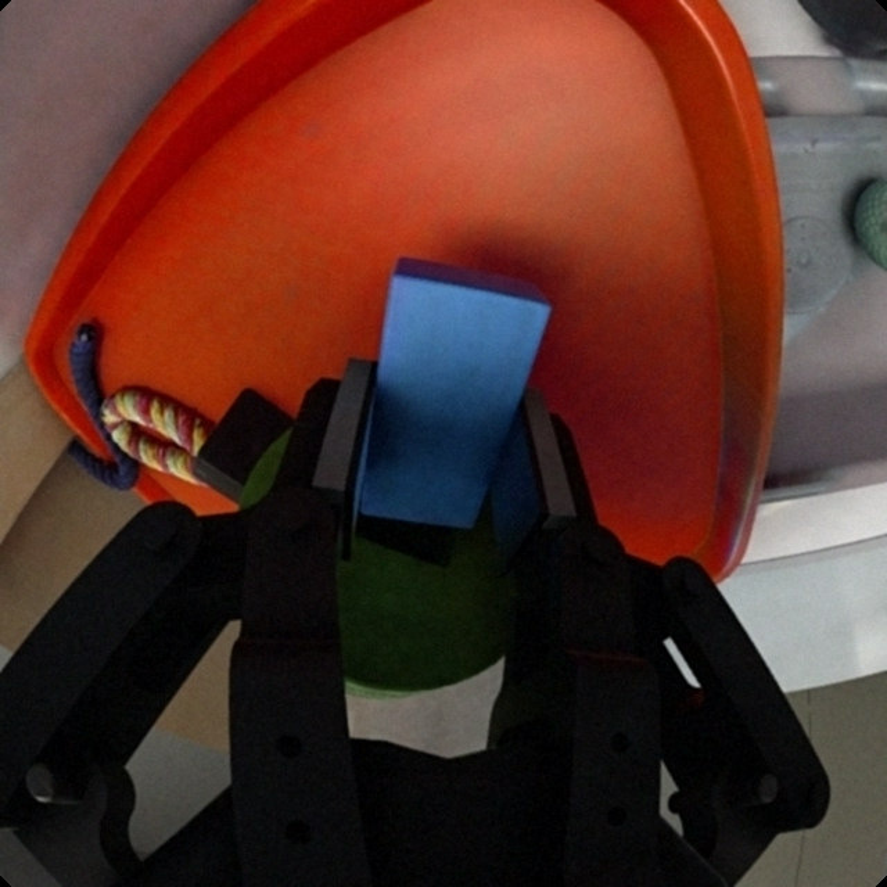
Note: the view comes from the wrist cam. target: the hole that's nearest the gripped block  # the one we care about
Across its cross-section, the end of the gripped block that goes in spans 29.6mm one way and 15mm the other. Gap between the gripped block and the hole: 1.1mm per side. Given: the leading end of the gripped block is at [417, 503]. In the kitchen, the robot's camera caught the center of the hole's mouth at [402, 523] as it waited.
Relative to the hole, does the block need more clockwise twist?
Yes.
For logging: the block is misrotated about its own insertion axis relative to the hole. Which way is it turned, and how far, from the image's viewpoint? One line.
counterclockwise 10.9 degrees
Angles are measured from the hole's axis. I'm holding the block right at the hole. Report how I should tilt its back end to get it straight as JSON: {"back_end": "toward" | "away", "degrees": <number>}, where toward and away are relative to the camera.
{"back_end": "toward", "degrees": 12.8}
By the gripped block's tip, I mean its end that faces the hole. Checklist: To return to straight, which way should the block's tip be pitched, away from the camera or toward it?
The tip should be pitched 12.8° away from the camera.
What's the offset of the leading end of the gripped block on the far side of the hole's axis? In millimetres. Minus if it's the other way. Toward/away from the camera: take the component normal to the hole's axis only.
2.3
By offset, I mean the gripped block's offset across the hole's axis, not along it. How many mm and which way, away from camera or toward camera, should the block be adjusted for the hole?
2.3 mm toward the camera.
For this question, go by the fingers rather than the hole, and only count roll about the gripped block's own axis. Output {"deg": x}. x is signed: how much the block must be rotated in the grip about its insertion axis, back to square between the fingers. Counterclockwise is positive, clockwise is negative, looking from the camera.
{"deg": 1.8}
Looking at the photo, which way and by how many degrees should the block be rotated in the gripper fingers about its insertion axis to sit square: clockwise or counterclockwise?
counterclockwise, 1.8°
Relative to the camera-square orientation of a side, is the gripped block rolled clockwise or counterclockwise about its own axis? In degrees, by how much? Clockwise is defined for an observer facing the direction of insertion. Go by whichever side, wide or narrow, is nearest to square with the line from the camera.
6.8° counterclockwise
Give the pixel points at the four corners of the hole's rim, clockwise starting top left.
[360, 480], [461, 518], [447, 569], [339, 528]
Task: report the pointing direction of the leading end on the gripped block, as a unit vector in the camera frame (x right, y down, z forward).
[-0.20, 0.78, 0.59]
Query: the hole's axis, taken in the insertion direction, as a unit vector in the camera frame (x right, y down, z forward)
[-0.27, 0.59, 0.76]
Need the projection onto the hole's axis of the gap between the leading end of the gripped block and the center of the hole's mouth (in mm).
9.5
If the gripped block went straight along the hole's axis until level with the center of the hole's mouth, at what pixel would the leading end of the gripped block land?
[409, 519]
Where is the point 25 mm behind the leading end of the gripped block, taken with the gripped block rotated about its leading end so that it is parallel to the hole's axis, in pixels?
[443, 448]
